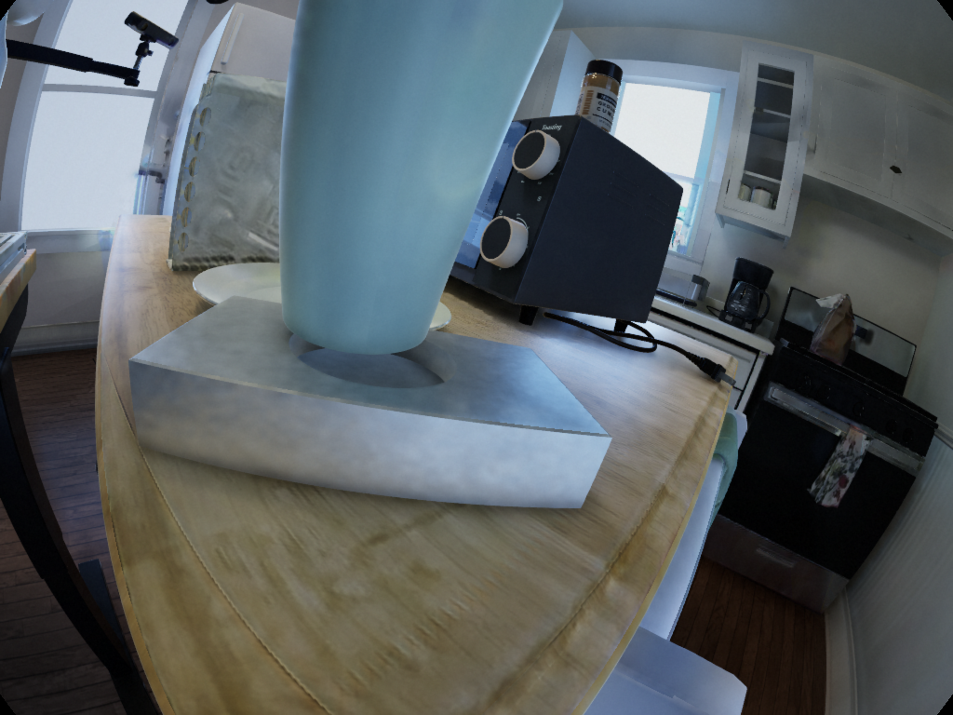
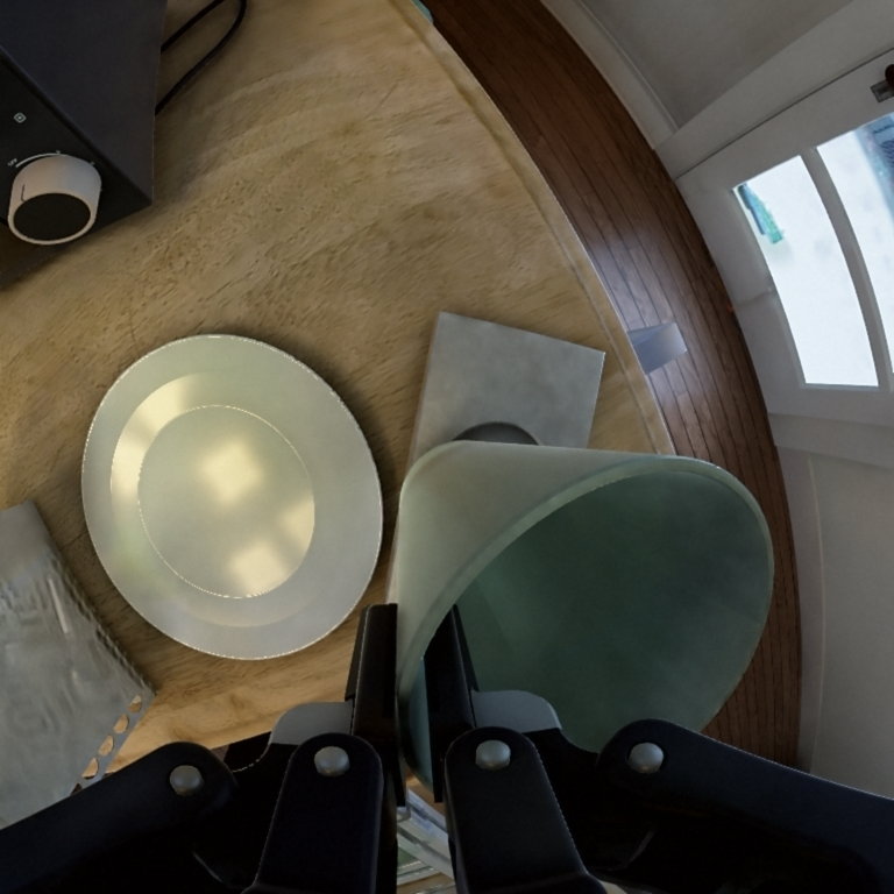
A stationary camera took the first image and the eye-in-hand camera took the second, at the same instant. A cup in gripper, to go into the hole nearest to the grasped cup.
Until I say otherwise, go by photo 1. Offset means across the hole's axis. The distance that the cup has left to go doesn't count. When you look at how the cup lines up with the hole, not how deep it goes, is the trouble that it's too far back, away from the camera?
Yes

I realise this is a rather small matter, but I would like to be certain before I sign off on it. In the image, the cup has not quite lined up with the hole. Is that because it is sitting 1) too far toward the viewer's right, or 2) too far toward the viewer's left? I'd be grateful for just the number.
2

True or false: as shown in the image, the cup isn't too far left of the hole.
False

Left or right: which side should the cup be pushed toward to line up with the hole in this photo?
right

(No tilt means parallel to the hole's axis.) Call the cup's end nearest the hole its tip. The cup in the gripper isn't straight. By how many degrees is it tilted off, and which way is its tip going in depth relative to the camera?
6°, tip away from the camera

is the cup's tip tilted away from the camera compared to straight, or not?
yes
